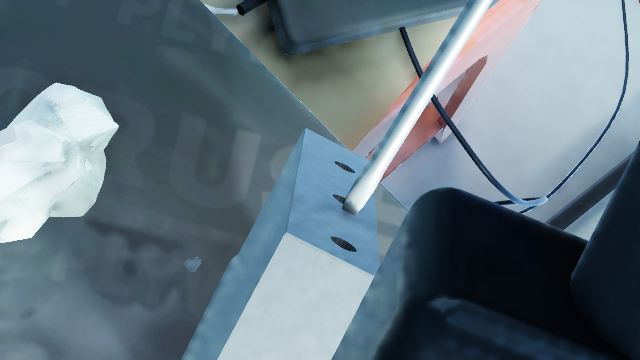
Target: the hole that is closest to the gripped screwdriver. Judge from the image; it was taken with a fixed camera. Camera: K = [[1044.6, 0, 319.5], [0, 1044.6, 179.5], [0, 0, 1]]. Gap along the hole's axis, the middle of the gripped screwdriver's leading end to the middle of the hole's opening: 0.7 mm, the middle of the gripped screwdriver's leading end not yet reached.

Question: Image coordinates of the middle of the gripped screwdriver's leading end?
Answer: (348, 211)

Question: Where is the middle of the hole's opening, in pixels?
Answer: (344, 201)

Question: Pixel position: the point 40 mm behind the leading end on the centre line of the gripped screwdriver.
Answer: (440, 63)

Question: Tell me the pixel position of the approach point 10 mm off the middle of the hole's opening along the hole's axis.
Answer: (364, 164)

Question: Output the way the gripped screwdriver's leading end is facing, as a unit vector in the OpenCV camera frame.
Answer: [-0.47, 0.78, 0.41]

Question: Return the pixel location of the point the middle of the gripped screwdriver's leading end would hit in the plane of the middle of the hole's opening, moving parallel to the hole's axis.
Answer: (346, 214)

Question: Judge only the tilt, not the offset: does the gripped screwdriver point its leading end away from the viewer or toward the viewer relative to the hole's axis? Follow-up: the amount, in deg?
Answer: Away, 9°

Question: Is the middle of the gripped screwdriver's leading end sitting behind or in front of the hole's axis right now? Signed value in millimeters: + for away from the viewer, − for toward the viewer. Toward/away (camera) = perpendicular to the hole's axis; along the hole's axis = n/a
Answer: -9.3

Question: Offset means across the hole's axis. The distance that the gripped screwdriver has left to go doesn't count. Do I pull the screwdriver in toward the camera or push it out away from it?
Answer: Push it out away from the camera, 9.3 mm.

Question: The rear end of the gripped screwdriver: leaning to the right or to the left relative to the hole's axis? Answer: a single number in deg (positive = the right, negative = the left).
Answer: 3

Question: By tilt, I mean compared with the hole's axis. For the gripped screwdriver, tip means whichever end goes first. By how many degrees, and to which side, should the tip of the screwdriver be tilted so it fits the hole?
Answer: 3° to the right

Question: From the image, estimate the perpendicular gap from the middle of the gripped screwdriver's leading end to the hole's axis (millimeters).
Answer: 9.5 mm
